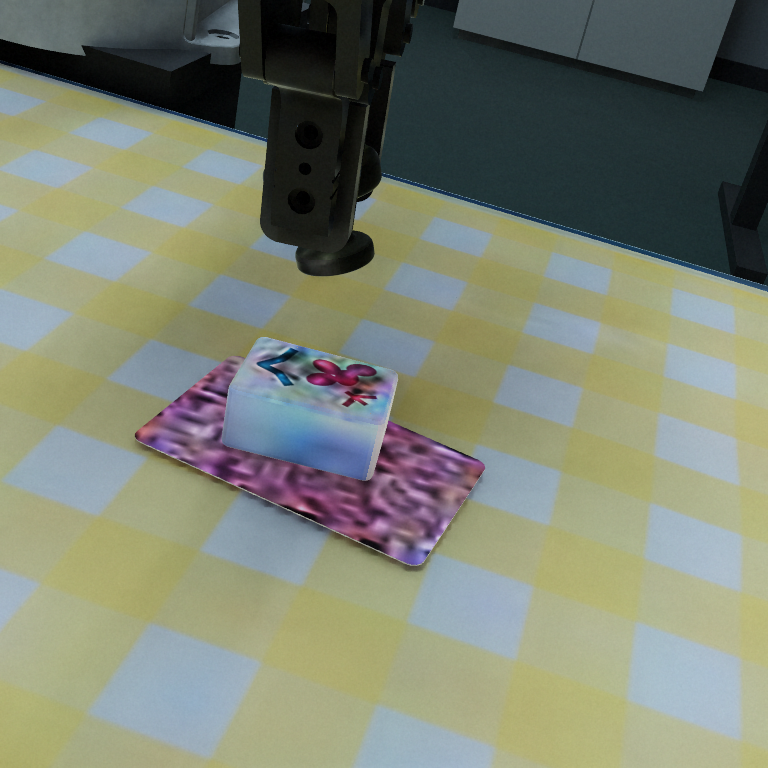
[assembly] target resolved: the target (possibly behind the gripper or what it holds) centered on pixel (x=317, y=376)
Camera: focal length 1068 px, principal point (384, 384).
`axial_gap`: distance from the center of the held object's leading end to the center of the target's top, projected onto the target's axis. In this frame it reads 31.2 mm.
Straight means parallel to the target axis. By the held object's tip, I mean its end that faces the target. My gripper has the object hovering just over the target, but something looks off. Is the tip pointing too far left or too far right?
Too far right.
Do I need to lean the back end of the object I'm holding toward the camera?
Yes.
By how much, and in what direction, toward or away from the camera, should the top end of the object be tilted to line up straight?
2° toward the camera
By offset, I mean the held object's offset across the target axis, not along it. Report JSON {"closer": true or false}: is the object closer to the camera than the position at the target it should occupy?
{"closer": false}
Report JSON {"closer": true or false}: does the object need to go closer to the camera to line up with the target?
{"closer": true}
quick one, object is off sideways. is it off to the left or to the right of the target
to the left
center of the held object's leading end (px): (335, 261)
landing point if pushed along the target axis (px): (316, 360)
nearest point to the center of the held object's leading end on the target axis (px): (337, 276)
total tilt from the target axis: 19 degrees
